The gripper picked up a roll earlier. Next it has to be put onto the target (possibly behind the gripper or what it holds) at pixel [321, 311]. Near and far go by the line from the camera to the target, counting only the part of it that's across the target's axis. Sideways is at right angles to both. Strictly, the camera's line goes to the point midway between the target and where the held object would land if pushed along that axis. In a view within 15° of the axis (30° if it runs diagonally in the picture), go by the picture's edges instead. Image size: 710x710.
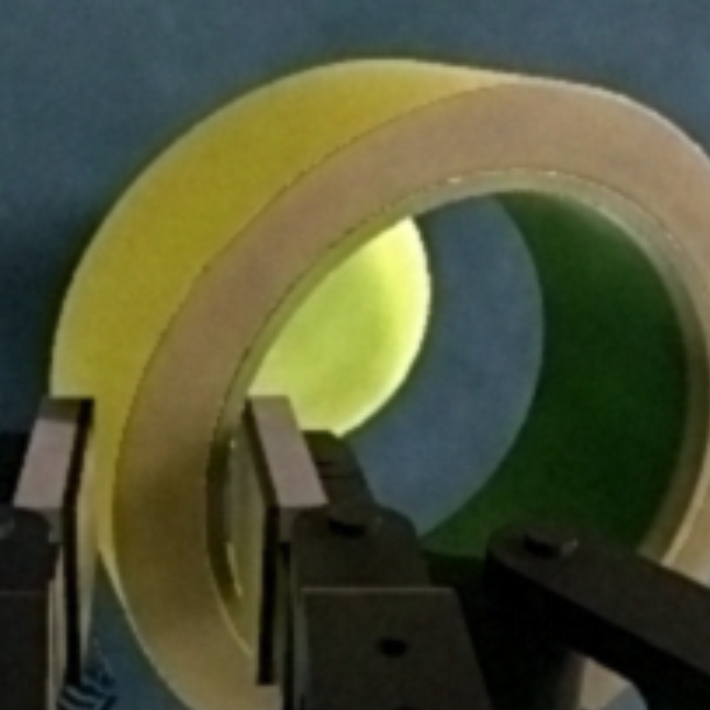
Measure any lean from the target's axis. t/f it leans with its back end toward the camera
false
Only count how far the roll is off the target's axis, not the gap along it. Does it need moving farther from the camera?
No.
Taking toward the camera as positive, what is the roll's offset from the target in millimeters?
-5 mm
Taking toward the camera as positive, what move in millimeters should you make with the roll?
5 mm
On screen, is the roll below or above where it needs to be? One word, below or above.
below
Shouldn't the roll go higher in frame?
Yes
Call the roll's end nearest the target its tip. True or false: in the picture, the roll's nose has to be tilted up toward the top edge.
False
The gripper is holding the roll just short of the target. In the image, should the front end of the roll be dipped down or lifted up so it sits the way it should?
down
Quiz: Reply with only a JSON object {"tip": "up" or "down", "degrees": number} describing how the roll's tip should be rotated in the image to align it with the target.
{"tip": "down", "degrees": 6.4}
